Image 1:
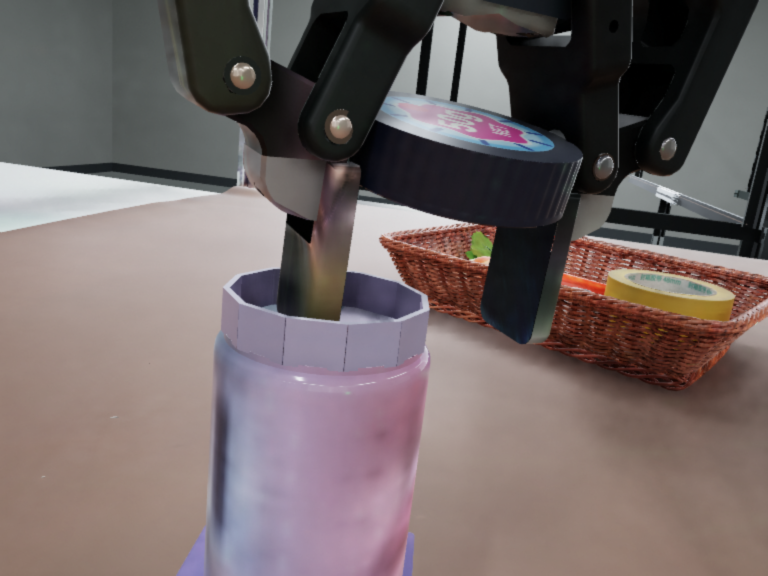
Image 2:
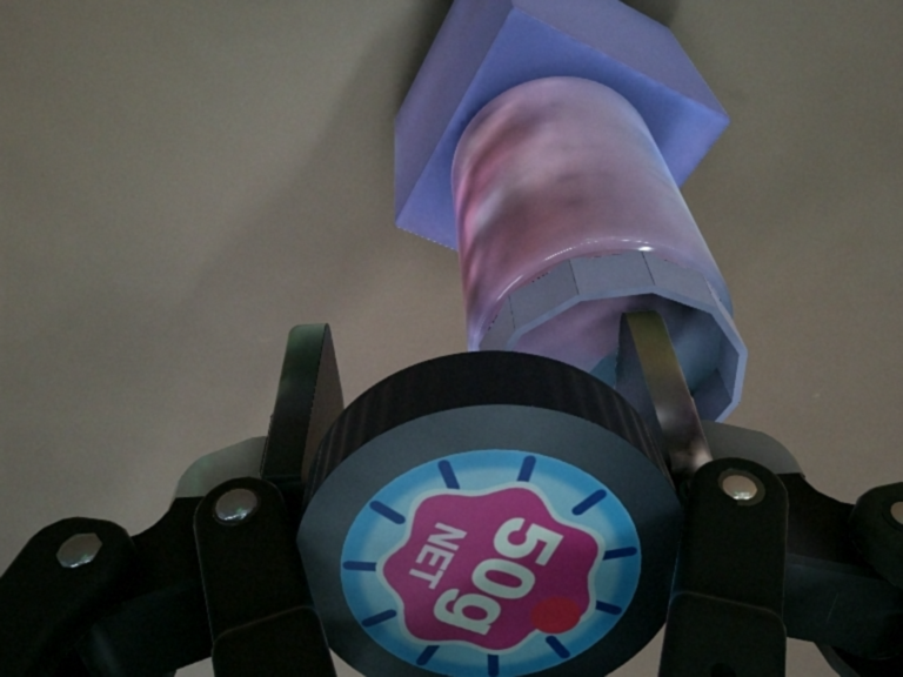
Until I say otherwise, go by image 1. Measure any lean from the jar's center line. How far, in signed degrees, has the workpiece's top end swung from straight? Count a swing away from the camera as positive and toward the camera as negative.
-11°
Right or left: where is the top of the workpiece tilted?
right
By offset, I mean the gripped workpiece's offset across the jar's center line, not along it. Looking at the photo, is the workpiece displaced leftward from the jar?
No
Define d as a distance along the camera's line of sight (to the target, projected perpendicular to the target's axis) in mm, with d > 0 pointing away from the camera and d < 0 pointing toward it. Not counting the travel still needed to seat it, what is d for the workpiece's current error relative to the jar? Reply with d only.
6.8
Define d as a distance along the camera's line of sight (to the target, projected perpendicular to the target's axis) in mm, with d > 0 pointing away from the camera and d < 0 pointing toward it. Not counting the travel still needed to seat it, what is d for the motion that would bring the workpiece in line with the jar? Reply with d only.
-6.8
